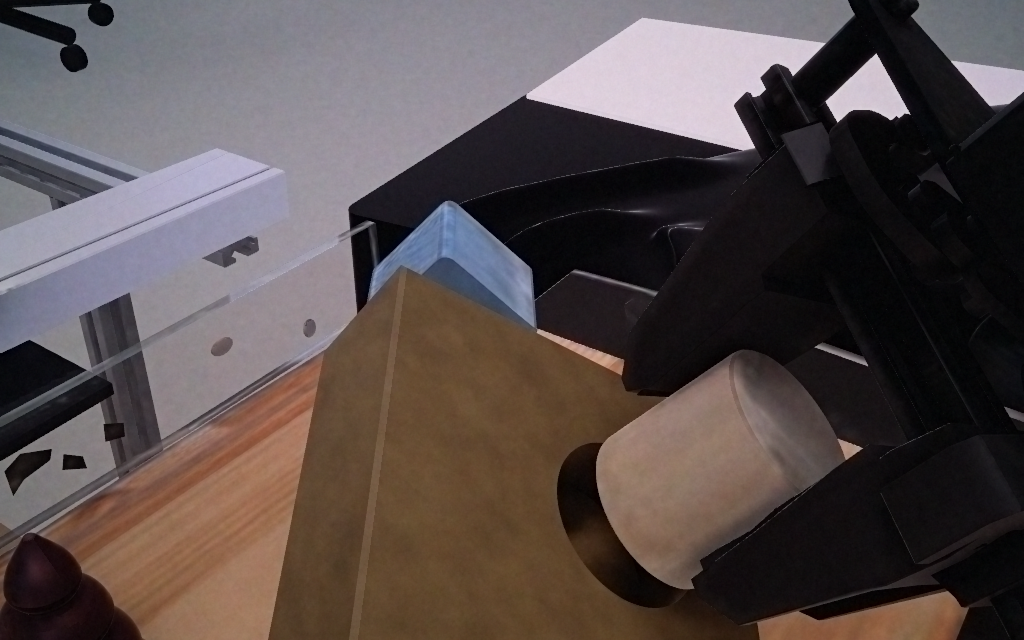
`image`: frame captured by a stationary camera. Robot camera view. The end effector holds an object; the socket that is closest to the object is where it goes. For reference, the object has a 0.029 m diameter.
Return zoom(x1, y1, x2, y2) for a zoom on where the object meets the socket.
zoom(430, 200, 870, 640)
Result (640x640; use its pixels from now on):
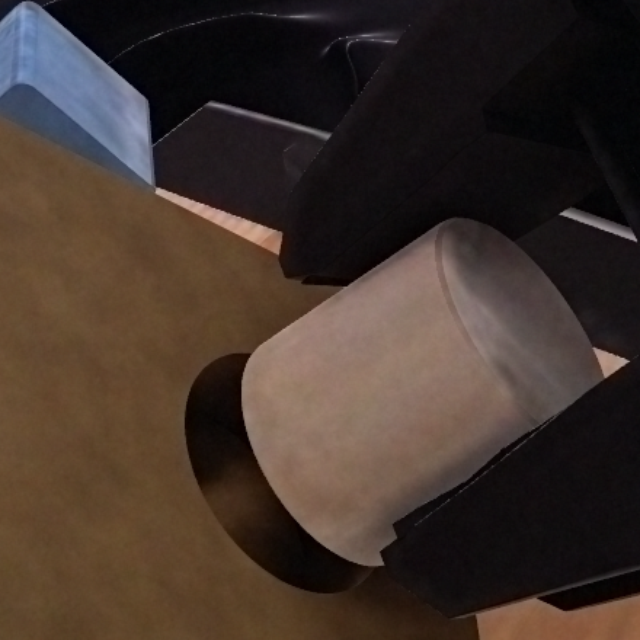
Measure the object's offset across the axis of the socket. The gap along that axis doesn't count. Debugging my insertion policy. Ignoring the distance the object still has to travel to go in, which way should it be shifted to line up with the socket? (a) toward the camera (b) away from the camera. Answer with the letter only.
a
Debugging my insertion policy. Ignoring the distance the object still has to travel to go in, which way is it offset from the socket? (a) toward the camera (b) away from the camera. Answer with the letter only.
b
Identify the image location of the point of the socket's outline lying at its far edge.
[352, 425]
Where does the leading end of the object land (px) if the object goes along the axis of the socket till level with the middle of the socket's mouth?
[301, 468]
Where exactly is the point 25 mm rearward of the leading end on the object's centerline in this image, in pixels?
[493, 350]
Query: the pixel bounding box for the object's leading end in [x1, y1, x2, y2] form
[237, 343, 408, 569]
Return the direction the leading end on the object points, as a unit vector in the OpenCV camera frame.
[-0.66, 0.54, 0.52]
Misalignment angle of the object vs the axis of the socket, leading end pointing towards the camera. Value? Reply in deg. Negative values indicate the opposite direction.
7
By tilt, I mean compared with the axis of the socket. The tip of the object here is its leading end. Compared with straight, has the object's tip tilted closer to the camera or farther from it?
Closer to the camera.
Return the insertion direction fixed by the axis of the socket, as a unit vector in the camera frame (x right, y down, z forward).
[-0.58, 0.55, 0.61]
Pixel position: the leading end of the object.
[325, 452]
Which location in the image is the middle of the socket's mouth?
[288, 468]
